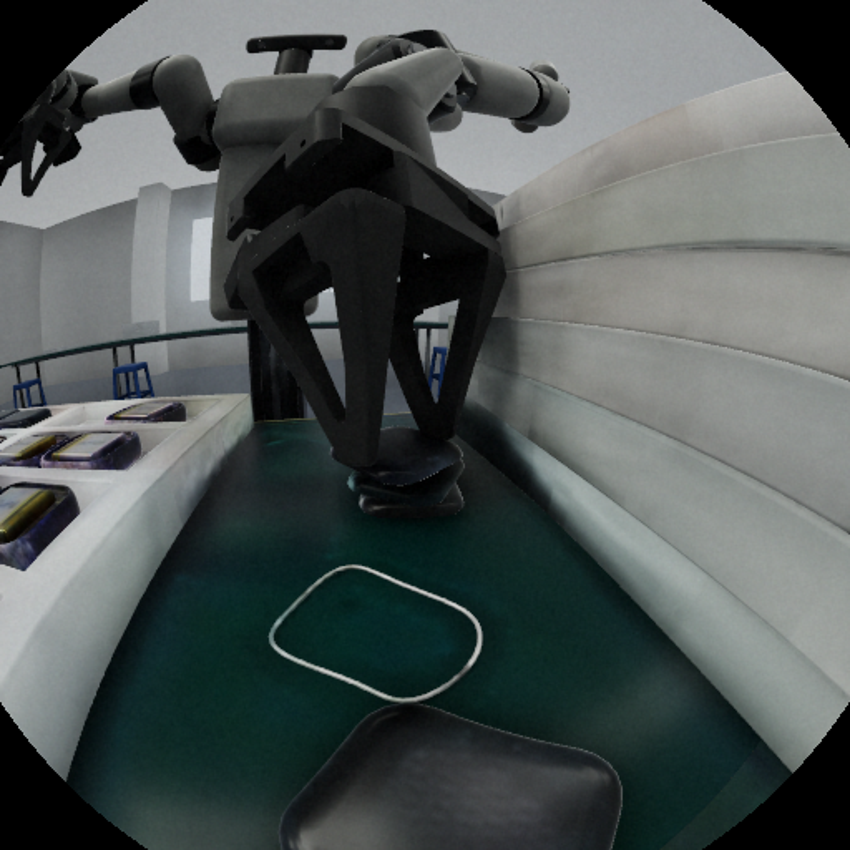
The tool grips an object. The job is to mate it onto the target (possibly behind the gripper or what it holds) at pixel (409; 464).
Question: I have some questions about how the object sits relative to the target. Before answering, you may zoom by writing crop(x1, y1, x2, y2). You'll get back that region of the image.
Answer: crop(260, 380, 490, 610)
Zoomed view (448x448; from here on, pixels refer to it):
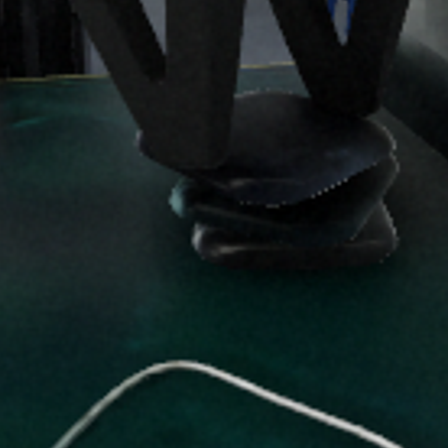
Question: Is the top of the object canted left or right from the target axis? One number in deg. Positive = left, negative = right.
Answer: -5
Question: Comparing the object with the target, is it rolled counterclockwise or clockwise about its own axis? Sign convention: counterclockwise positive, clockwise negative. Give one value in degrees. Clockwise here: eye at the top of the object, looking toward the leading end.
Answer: -15
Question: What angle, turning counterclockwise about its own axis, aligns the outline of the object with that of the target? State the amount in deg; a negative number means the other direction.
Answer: 15
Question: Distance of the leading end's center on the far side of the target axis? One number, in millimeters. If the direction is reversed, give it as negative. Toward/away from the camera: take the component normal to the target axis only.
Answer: -4.4
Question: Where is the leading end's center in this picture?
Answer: (269, 144)
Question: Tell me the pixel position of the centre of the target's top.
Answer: (291, 164)
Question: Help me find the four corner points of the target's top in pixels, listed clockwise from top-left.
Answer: (161, 189), (258, 118), (400, 142), (337, 229)
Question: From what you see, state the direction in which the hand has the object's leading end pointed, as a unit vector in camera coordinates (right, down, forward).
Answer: [-0.11, 0.95, 0.30]
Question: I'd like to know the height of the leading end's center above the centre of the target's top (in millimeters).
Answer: 6.3 mm
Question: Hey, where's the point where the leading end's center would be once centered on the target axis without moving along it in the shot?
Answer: (291, 135)
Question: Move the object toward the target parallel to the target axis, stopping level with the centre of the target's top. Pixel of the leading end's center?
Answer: (269, 173)
